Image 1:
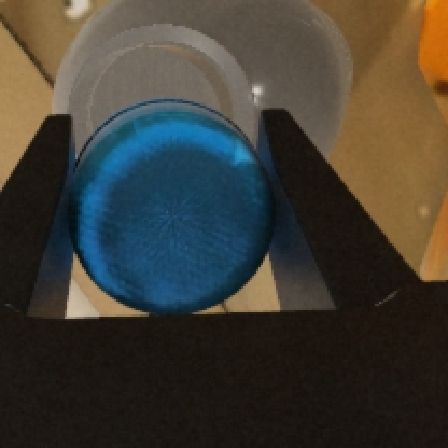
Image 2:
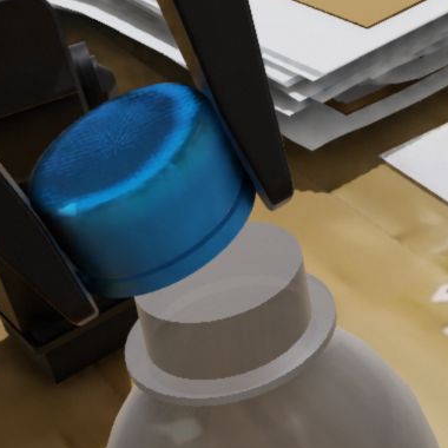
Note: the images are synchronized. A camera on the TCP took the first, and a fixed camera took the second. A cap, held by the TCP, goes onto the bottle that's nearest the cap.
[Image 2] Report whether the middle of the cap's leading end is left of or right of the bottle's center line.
left
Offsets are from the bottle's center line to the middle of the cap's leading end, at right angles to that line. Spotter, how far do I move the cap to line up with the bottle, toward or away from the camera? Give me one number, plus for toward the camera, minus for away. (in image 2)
+10.3 mm
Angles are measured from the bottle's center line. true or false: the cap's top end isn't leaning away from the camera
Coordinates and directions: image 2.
true
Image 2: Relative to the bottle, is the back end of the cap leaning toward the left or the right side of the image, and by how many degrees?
Toward the left side, 12 degrees
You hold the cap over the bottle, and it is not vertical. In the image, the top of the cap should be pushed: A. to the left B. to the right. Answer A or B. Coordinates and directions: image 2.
B
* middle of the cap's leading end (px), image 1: [168, 194]
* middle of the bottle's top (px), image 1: [144, 123]
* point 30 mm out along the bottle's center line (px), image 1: [103, 154]
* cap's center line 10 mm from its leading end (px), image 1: [171, 207]
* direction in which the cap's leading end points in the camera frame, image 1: [-0.04, -0.07, 1.00]
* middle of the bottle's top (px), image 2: [216, 269]
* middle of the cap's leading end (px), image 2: [161, 224]
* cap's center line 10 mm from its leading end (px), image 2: [132, 176]
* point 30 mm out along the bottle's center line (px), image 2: [166, 92]
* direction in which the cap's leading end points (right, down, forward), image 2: [0.45, 0.68, 0.58]
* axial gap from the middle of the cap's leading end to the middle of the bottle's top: 4.1 mm
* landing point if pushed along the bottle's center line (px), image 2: [168, 246]
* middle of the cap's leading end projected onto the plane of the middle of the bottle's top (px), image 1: [172, 189]
